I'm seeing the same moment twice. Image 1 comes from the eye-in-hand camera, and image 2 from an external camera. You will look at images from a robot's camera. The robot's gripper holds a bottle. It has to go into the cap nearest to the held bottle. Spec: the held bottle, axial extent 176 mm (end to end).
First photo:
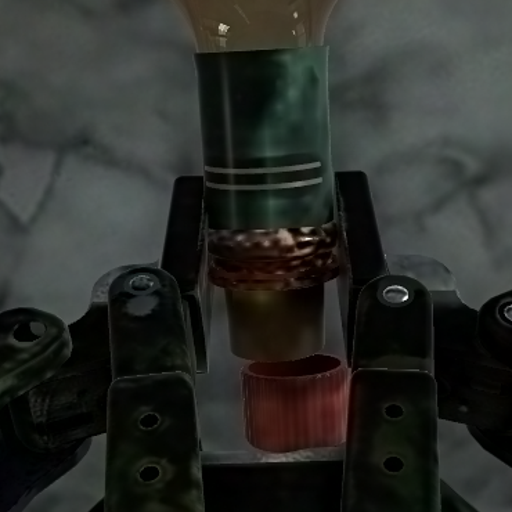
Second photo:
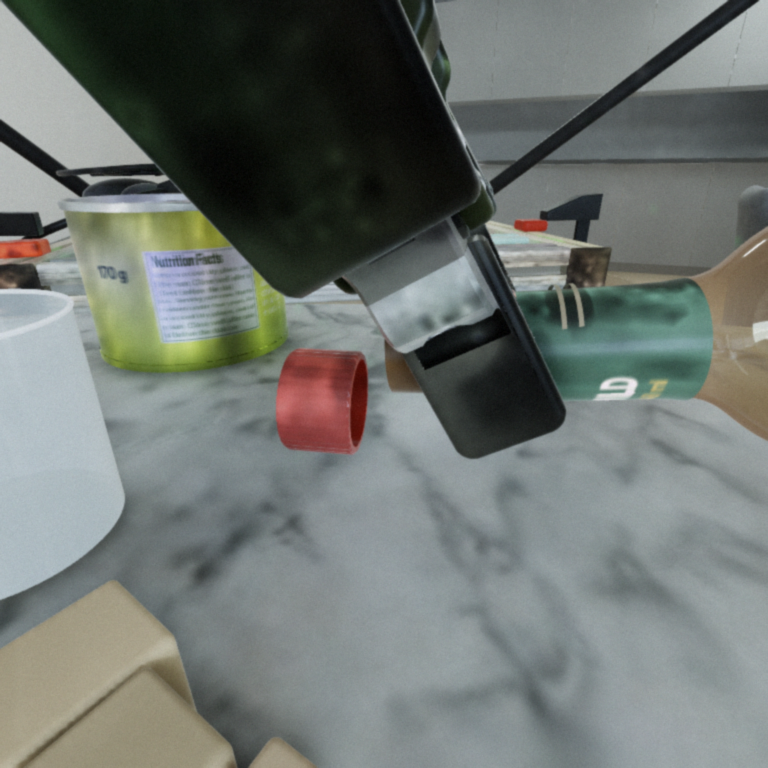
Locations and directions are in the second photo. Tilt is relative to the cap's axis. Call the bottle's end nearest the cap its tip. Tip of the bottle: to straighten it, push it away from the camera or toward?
Toward

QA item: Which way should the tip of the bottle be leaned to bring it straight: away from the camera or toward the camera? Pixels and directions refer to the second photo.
The tip should be leaned 3° toward the camera.

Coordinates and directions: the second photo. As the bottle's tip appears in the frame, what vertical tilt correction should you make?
Tip tilted up

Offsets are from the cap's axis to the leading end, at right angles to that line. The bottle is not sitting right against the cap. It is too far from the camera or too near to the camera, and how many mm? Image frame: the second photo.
Too near to the camera, by 2 mm.

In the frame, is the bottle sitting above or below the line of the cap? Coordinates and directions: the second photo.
Above

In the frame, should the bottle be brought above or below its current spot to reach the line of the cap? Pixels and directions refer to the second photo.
Below

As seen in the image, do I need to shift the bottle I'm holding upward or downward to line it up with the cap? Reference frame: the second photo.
downward
